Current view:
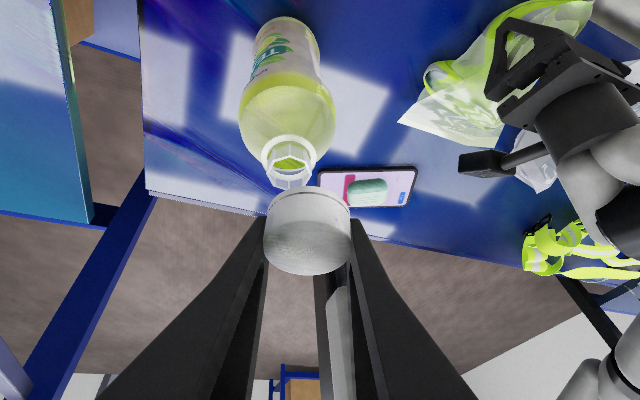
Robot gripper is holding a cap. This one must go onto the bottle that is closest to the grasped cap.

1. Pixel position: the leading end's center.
(308, 217)

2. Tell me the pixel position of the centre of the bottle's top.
(289, 174)

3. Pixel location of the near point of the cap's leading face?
(308, 185)

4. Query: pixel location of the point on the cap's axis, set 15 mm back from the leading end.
(307, 249)

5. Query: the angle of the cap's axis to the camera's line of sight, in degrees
46°

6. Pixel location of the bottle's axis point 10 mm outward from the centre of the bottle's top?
(289, 185)

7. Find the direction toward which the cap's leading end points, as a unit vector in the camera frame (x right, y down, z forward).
[0.00, -0.68, 0.73]

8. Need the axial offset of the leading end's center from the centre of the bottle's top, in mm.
51.0 mm

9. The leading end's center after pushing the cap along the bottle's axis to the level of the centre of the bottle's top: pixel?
(303, 143)

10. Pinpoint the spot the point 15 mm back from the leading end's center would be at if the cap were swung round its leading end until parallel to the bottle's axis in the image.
(310, 249)

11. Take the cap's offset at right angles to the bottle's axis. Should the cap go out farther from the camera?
Yes

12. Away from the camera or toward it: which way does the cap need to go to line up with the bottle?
away

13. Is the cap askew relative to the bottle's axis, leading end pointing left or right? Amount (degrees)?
Right, 5°
